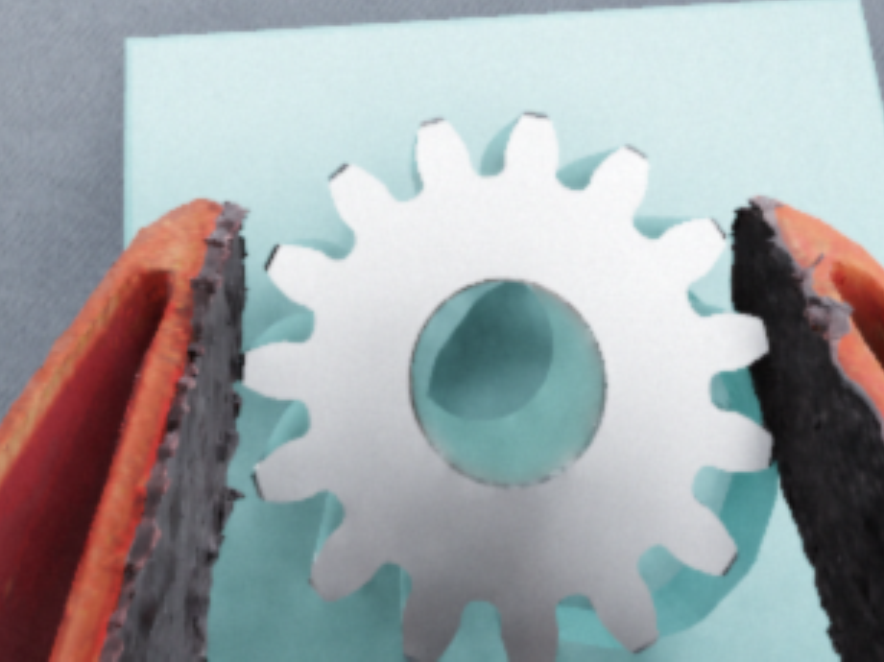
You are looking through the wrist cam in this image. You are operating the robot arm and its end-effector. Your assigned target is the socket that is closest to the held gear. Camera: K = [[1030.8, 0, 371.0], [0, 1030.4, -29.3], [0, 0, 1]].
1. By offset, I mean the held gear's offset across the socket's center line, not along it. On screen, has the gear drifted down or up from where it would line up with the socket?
Up
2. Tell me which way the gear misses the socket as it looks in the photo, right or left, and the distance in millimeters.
Left, 16.4 millimeters
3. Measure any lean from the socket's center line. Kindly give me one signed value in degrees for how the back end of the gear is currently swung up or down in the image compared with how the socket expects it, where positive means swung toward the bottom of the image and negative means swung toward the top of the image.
+4°
